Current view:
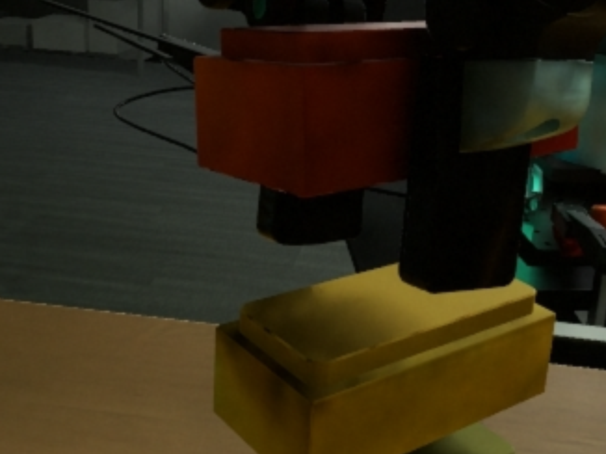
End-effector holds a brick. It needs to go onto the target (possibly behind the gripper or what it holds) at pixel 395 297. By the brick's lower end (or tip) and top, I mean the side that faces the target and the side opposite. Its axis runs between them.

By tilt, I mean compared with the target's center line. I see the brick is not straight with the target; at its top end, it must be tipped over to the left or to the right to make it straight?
It must be tipped to the right.
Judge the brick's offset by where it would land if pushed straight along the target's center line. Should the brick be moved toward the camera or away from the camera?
away from the camera
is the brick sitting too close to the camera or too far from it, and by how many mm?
too close to the camera, 8.3 mm
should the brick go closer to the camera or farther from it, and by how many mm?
farther from the camera, 8.3 mm
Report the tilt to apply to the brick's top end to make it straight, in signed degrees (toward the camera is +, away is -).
+6°
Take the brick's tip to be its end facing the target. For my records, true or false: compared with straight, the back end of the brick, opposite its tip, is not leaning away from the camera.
False
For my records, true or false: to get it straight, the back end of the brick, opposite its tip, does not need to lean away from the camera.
True
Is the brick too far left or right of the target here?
left
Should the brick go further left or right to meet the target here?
right
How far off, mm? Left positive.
1.9 mm
